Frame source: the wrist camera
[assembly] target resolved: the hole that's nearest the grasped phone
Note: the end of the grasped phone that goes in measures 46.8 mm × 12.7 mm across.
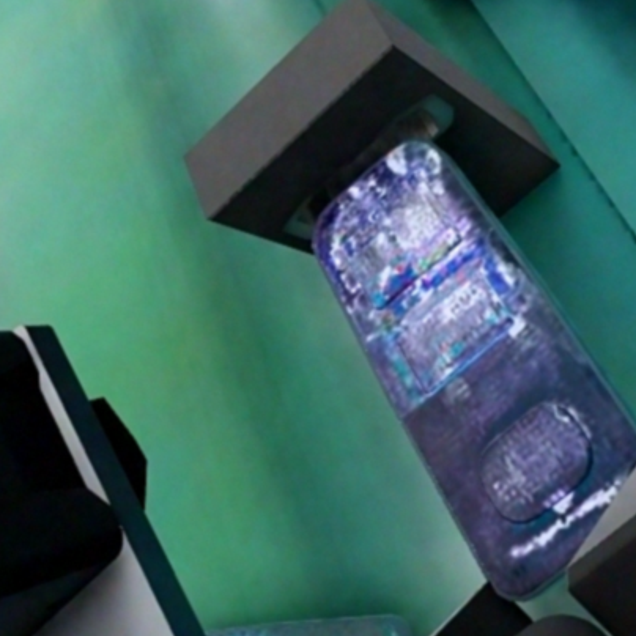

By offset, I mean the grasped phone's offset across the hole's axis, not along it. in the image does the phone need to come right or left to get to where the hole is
right

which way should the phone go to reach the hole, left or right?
right

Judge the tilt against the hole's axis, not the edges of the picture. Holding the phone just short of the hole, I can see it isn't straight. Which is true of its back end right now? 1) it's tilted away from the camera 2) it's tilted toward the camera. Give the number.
2

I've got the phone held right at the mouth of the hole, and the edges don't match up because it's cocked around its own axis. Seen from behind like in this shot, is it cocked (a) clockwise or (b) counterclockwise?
a

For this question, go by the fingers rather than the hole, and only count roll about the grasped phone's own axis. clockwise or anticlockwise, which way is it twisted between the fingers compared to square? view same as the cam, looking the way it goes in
clockwise

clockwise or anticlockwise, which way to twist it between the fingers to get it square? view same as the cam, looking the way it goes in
anticlockwise

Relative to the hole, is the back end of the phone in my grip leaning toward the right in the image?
Yes
